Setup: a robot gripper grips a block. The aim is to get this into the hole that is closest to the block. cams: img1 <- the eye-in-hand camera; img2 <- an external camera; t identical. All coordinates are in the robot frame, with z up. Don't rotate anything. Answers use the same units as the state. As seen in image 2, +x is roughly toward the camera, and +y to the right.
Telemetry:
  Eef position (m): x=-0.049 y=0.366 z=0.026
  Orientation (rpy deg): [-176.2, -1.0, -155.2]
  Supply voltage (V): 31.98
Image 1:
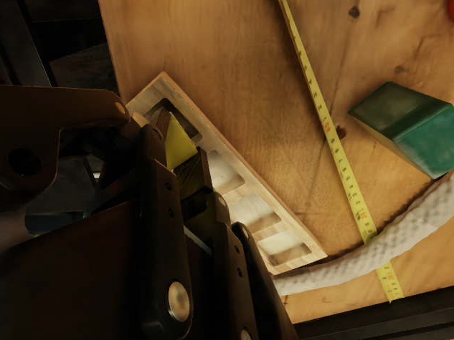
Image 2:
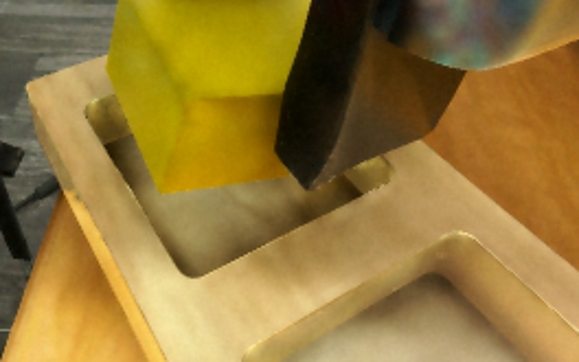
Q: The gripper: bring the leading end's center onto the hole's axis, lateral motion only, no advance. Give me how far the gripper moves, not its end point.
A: x=-0.002 y=0.001 z=0.000
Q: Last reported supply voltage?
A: 31.98 V
